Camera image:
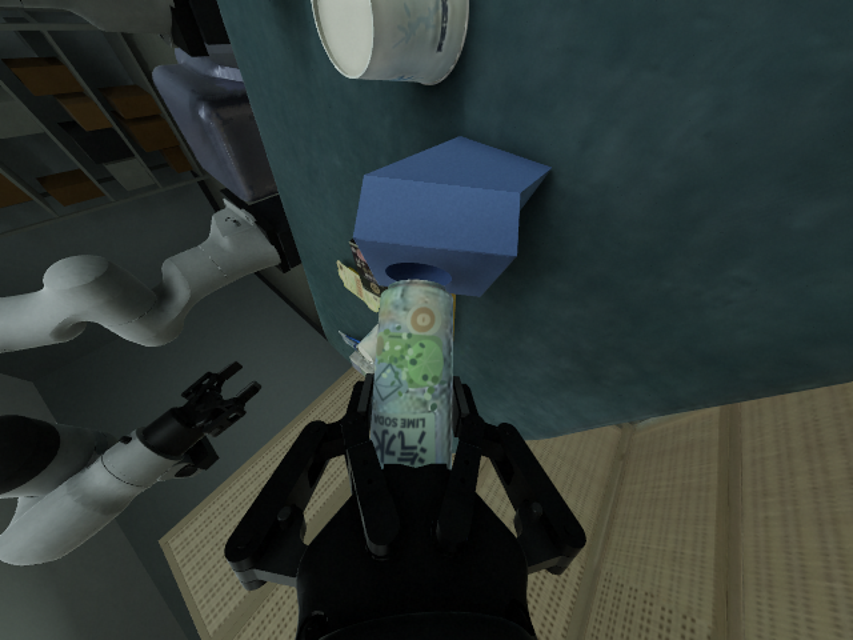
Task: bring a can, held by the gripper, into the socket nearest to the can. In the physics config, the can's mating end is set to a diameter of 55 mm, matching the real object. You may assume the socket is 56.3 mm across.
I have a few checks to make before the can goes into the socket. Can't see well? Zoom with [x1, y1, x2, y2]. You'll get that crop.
[260, 200, 630, 570]
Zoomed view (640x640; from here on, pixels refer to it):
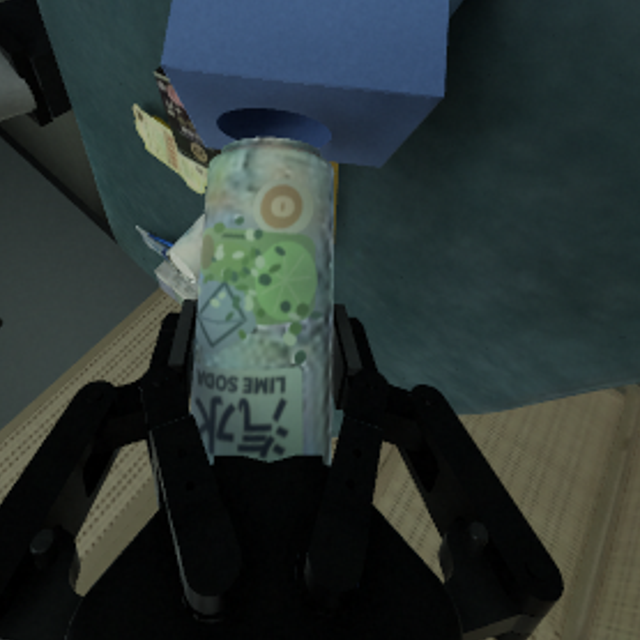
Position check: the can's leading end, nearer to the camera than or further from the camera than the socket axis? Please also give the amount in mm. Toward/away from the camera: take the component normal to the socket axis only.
Can't tell exactly from this view: somewhere between 20 mm nearer and 6 mm nearer. A closer look or another angle would help.
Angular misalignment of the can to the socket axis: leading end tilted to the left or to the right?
Left
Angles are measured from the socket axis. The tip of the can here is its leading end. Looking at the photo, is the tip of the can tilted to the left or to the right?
To the left.
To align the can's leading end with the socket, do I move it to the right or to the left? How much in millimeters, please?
0 mm
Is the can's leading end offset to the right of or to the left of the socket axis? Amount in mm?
0 mm
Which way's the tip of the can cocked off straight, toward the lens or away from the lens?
Away
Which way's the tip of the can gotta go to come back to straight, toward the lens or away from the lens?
Toward
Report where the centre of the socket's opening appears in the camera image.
(274, 131)
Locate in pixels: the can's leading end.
(272, 154)
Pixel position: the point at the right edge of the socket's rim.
(330, 139)
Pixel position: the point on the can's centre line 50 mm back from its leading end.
(267, 267)
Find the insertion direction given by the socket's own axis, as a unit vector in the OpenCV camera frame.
[0.11, -0.98, 0.17]
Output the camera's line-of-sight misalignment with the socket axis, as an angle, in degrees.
70°
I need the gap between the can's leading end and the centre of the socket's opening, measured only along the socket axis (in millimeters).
16 mm
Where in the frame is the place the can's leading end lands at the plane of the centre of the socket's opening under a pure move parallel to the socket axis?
(276, 118)
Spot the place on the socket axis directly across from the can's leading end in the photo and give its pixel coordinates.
(270, 164)
